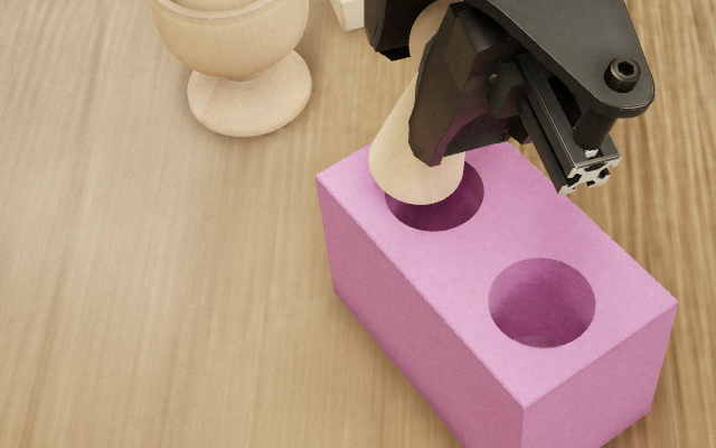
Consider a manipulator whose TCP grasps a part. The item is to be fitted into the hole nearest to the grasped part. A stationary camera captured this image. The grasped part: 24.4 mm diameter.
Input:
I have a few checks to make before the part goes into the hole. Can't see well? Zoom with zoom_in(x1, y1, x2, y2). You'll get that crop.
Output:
zoom_in(300, 100, 540, 340)
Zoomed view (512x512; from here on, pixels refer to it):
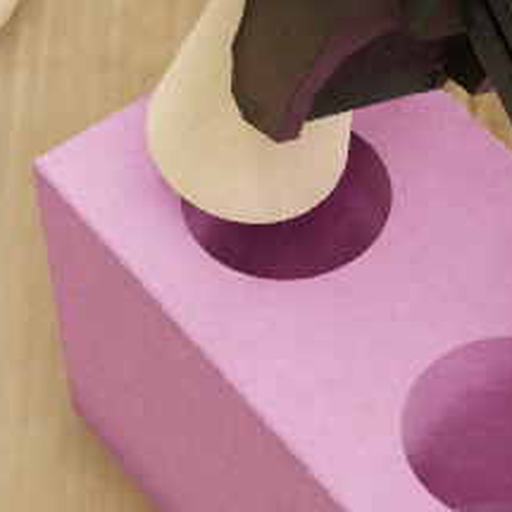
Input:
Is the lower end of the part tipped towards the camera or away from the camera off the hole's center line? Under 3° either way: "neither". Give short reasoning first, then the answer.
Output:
Lower end at [247, 135]
10 mm back along its center line: [262, 90]
If it were straight, that would be at [244, 80]
The difference has a component of 9.4 px towards the camera
At about 6.55 px/mm, that's 9.4 / 6.55 = 1.4 mm
Its rear end leans asin(1.4 / 10) = 8° that way, so its lower end points away from the camera
Answer: Away
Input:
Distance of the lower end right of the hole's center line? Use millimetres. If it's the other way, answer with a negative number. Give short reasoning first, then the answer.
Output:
Lower end at [247, 135], hole at [286, 195]
Gap along the axis ≈ 4.4 mm
Pushed straight in, it lands at [248, 158]
Its miss has a component of 36.1 px left
Scale that way ≈ 8.34 px/mm
Offset = 36.1 / 8.34 = 4.3 mm
Answer: -4.3
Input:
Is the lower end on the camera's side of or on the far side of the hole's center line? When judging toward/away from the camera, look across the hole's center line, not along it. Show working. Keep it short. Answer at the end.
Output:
Lower end at [247, 135], hole at [286, 195]
Gap along the axis ≈ 4.4 mm
Pushed straight in, it lands at [248, 158]
Its miss has a component of 38.5 px away from the camera
Scale that way ≈ 6.51 px/mm
Offset = 38.5 / 6.51 = 5.9 mm
Answer: Far side
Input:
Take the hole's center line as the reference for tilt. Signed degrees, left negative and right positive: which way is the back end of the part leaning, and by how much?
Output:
+12°
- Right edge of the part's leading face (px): [347, 141]
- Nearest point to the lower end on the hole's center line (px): [285, 172]
